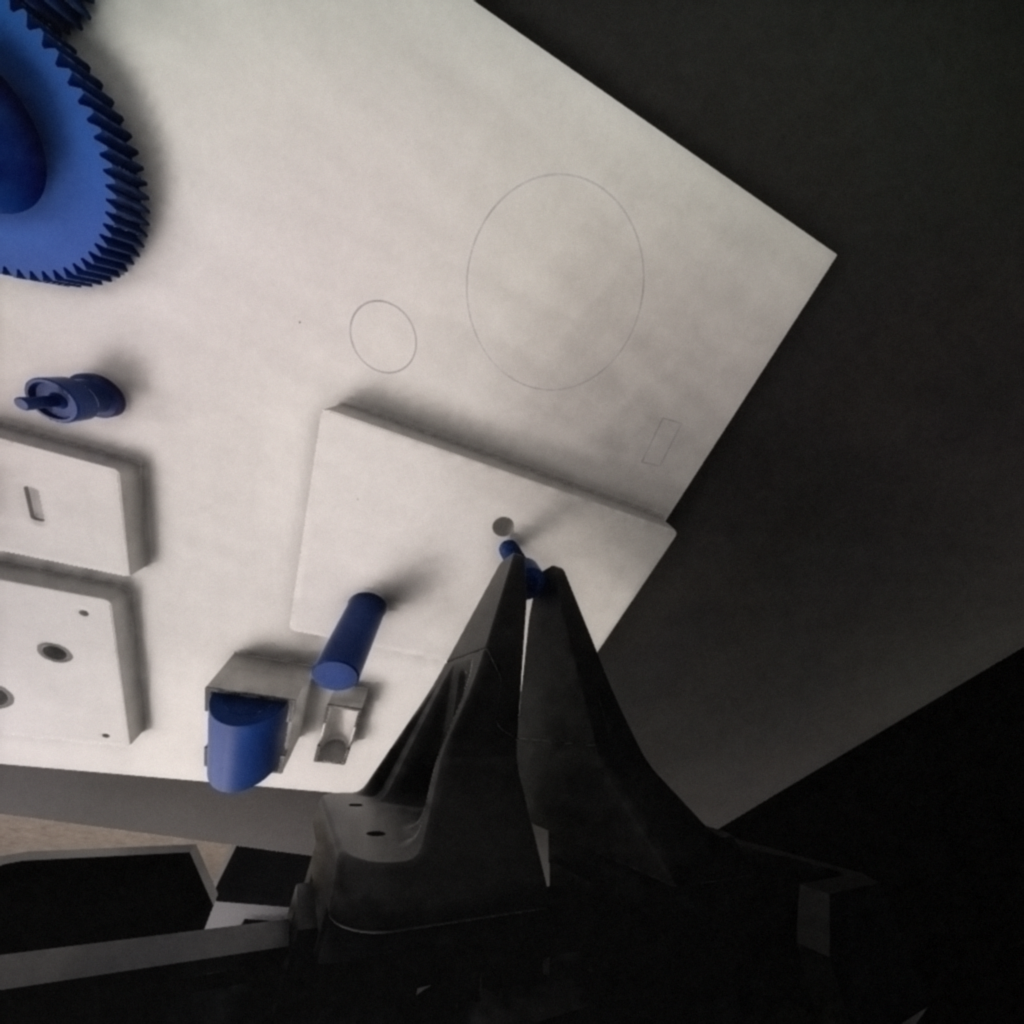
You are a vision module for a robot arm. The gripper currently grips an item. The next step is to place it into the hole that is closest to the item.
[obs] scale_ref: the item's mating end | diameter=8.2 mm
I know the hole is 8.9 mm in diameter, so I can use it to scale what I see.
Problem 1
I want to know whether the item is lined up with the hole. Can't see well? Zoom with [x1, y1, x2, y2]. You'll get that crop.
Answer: [460, 500, 560, 600]
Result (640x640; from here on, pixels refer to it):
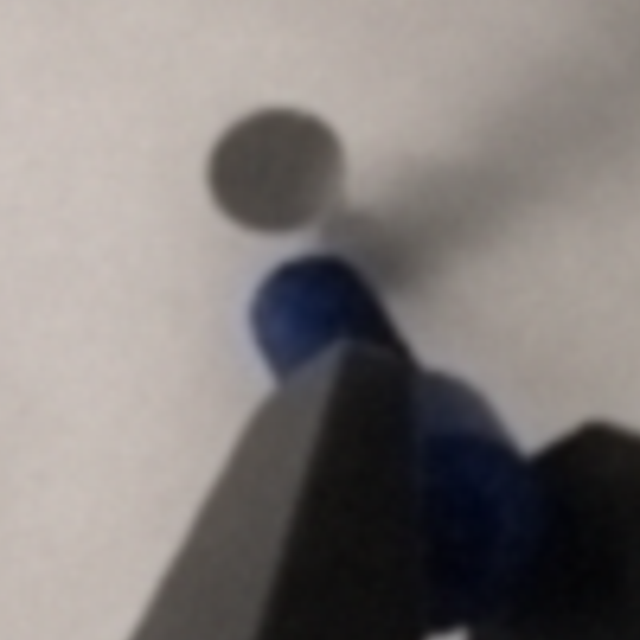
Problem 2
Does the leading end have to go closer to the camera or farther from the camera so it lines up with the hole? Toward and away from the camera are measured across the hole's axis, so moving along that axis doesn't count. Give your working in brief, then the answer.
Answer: Leading end at (307, 306), hole at (279, 172)
Gap along the axis ≈ 2.6 mm
Pushed straight in, it lands at (304, 285)
Its miss has a component of 115.2 px farther from the camera
Scale that way ≈ 13.1 px/mm
Offset = 115.2 / 13.1 = 8.8 mm
Final answer: closer
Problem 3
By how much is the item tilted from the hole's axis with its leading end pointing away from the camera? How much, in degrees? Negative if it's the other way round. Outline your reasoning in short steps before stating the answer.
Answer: Leading end at (307, 306)
20 mm back along its center line: (395, 458)
If it were straight, that would be at (334, 492)
The difference has a component of 20.4 px closer to the camera
At about 14.22 px/mm, that's 20.4 / 14.22 = 1.4 mm
Its rear end leans asin(1.4 / 20) = 4° that way, so its leading end points farther from the camera
Final answer: 4
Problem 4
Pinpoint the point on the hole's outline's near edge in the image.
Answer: (270, 111)
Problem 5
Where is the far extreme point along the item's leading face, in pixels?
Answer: (316, 360)
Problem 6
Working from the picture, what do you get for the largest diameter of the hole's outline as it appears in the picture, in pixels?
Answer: 137
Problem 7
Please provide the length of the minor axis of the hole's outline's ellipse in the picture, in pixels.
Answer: 120
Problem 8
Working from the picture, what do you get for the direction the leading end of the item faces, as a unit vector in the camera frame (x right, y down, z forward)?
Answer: [-0.26, -0.33, 0.91]
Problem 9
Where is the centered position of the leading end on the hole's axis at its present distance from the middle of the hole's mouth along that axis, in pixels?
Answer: (281, 192)
